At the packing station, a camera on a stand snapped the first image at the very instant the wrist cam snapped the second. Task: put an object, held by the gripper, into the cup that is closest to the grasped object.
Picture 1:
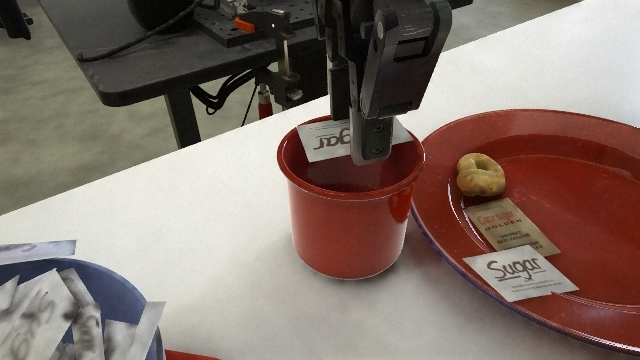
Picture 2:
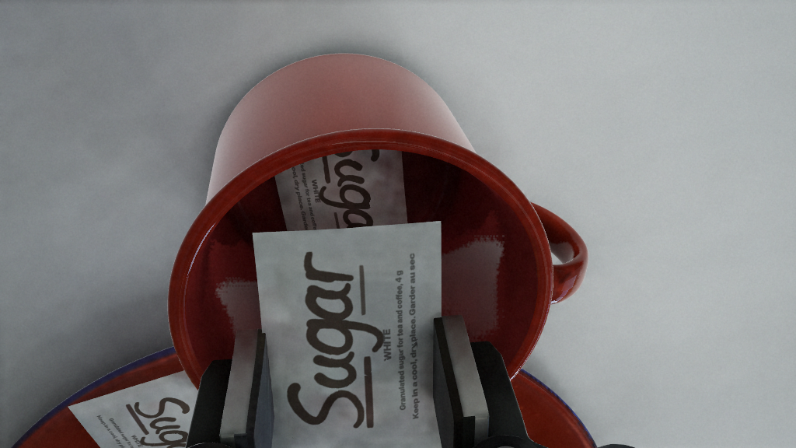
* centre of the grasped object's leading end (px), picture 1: [348, 135]
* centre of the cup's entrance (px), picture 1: [350, 149]
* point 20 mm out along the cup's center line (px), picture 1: [351, 120]
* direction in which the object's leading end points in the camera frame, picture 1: [0.09, 0.78, 0.62]
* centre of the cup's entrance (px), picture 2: [368, 314]
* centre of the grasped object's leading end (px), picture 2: [356, 339]
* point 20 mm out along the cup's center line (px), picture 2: [379, 369]
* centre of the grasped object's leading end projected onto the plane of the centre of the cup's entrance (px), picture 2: [350, 306]
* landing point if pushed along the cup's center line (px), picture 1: [348, 153]
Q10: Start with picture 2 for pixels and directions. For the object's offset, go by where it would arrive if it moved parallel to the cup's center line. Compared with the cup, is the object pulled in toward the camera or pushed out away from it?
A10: Pulled in
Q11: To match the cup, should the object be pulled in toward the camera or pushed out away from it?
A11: Pushed out
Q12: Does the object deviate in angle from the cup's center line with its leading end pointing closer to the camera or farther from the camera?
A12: farther
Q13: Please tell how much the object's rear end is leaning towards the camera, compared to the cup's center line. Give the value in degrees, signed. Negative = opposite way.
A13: +4
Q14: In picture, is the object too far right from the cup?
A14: No
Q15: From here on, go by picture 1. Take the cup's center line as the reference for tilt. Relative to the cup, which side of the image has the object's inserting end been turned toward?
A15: Right
